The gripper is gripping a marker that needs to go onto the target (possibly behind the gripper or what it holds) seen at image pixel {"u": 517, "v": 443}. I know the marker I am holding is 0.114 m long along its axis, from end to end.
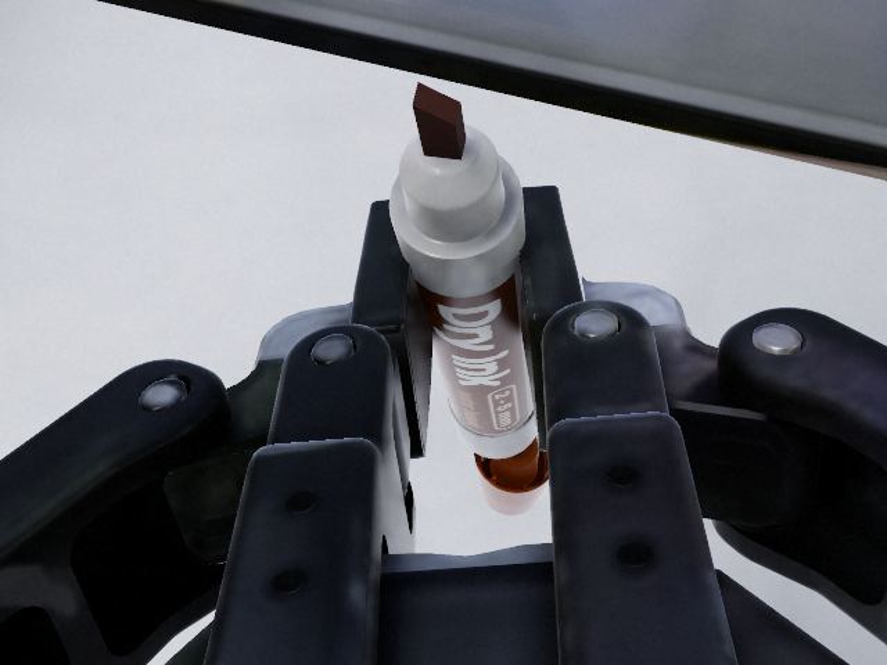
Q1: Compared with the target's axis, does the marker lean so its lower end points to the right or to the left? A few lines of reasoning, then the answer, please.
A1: Lower end at (497, 418)
50 mm back along its center line: (480, 327)
If it were straight, that would be at (507, 307)
The difference has a component of 24.7 px to the left
At about 6.05 px/mm, that's 24.7 / 6.05 = 4.1 mm
Its upper end leans asin(4.1 / 50) = 5° that way, so its lower end points to the right
Answer: Right
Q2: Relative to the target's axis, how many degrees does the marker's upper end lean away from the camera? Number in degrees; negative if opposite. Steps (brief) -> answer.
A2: If it were straight, the marker would be seen about 22° from end-on
It's seen about 18° from end-on
Its upper end leans 22 - 18 = 4° nearer to the camera, so its lower end points further from the camera
Answer: -4
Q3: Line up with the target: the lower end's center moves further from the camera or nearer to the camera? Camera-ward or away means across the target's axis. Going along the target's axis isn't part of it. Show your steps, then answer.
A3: Lower end at (497, 418), target at (517, 443)
Gap along the axis ≈ 1.6 mm
Pushed straight on, it lands at (497, 420)
Its miss has a component of 19.9 px further from the camera
Scale that way ≈ 4.45 px/mm
Offset = 19.9 / 4.45 = 4.5 mm
Answer: Nearer
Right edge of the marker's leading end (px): (540, 422)
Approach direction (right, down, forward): [0.01, 0.44, 0.90]
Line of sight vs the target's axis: 20 degrees
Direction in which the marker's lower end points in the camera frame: [0.11, 0.38, 0.92]
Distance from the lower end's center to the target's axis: 6.5 mm
